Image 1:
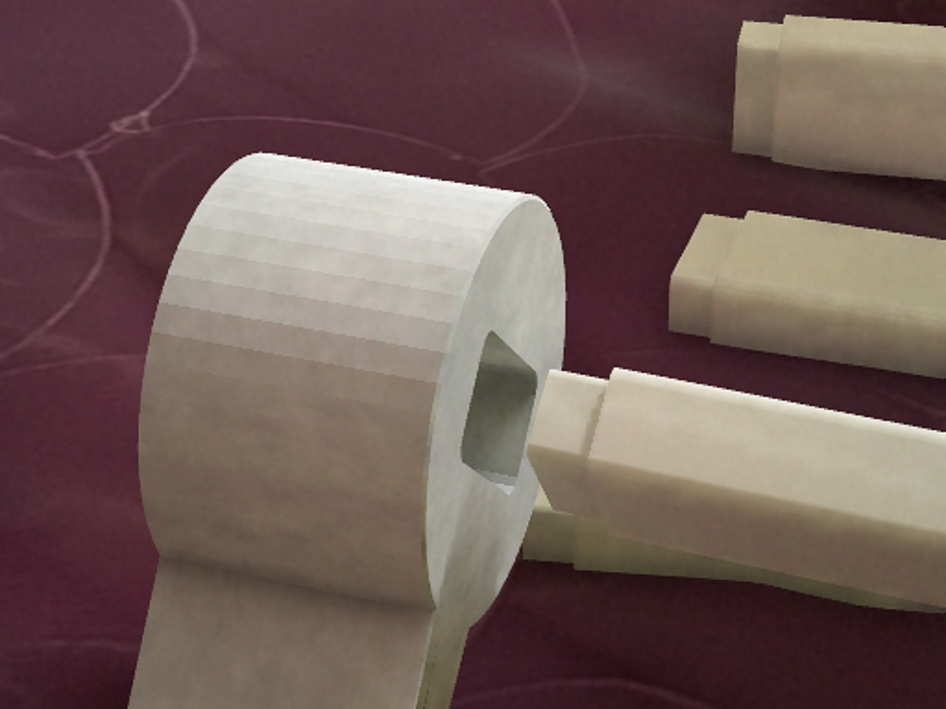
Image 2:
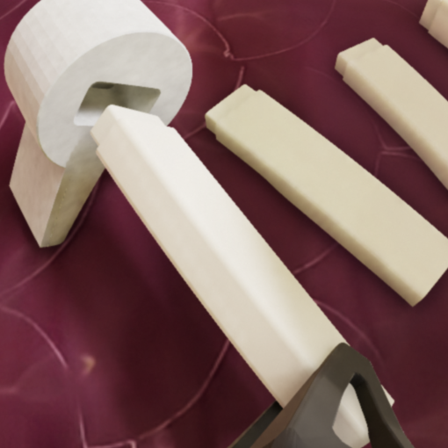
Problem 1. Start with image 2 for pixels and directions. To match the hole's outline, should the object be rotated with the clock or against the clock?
against

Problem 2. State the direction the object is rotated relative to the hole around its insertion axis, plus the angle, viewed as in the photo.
clockwise, 9.1°

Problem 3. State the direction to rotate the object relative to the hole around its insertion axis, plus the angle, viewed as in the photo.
counterclockwise, 9.1°

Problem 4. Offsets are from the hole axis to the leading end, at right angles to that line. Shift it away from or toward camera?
Toward

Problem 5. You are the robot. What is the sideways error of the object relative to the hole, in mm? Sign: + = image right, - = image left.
-2.3 mm

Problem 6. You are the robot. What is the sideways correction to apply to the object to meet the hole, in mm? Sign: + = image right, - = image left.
+2.3 mm

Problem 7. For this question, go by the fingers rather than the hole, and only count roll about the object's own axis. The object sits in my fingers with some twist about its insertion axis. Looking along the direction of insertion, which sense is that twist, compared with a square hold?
Clockwise

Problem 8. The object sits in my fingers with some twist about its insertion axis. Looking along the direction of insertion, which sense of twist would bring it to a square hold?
Counterclockwise

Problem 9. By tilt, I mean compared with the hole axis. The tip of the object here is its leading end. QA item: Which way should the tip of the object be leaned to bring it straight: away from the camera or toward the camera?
The tip should be leaned 1.9° away from the camera.
